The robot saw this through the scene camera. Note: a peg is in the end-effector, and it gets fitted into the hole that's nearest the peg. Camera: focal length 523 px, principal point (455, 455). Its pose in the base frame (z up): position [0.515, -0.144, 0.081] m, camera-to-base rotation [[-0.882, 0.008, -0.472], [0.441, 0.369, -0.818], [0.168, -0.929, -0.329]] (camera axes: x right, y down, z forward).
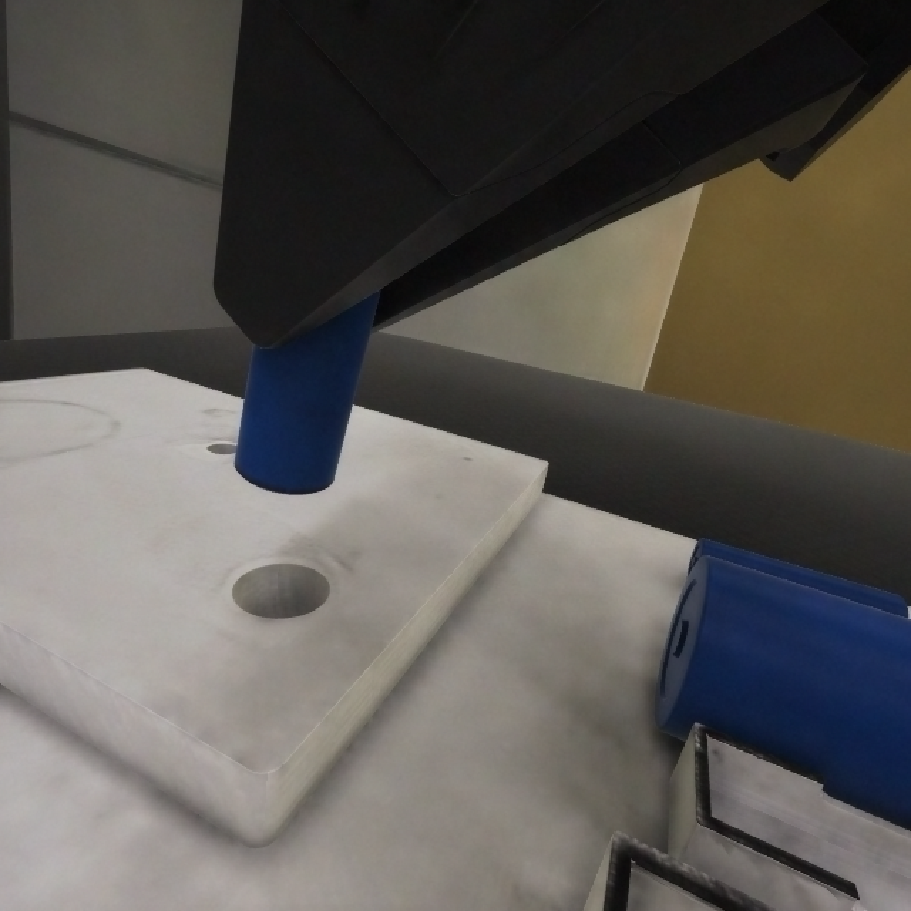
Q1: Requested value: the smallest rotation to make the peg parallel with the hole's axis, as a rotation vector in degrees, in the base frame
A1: [6, 5, 0]
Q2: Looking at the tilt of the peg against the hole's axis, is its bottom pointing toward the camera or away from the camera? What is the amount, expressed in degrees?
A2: away, 5°
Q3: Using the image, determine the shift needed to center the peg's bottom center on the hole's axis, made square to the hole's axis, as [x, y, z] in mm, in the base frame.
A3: [-1.5, -3.3, 0.0]
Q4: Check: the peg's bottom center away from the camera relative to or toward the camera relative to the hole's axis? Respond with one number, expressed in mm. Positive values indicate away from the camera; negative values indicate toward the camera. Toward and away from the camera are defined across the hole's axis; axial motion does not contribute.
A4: -4
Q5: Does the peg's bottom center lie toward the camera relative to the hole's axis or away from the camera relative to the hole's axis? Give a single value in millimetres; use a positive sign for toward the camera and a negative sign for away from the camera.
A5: 4
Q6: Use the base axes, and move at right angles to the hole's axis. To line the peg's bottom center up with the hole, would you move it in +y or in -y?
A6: -y
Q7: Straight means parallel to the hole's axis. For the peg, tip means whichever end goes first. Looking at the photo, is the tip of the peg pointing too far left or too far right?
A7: It's pointing too far left.
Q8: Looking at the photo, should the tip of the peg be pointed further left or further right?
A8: It should be pointed further right.
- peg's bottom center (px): (285, 471)
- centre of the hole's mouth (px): (282, 588)
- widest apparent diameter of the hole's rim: 96 px
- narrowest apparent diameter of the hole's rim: 54 px
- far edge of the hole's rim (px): (284, 562)
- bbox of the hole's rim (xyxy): [232, 563, 329, 617]
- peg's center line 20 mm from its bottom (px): (309, 355)
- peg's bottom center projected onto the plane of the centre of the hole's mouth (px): (276, 599)
